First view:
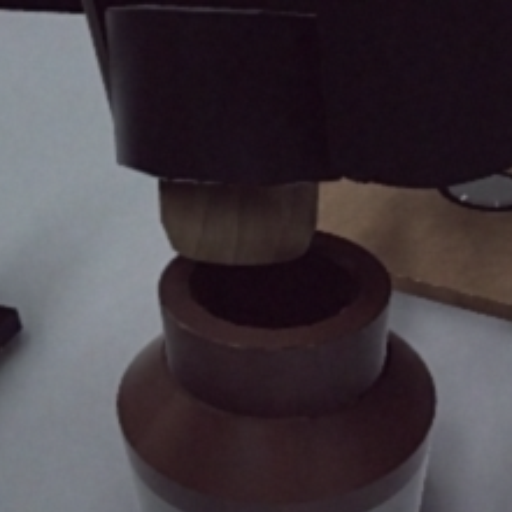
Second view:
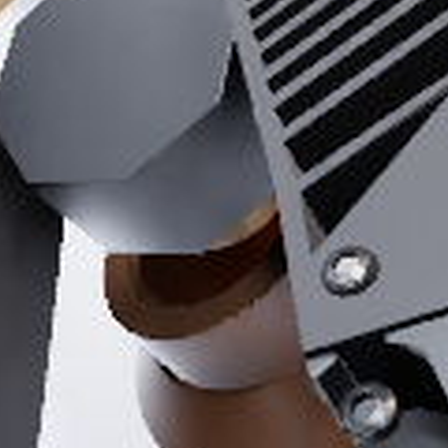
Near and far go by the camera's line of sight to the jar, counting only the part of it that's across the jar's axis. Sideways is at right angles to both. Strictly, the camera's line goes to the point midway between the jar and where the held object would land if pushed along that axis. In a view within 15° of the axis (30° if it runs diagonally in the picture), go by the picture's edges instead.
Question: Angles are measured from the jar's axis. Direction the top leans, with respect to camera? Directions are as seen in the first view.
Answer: Away from the camera.
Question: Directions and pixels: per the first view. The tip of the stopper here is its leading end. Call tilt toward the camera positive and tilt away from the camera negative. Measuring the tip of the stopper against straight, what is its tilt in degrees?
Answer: +15°
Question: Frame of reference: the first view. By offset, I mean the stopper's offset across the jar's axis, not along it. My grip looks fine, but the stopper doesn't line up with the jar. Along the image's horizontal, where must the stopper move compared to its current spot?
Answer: To the right of it.
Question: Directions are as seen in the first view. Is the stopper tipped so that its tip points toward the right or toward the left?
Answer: Its tip points toward the left.
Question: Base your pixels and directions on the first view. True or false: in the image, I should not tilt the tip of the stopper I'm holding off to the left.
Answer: True
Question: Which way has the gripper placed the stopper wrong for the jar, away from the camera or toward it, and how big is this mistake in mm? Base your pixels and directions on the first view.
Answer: Away from the camera, 2 mm.
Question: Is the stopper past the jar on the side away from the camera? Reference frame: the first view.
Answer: Yes
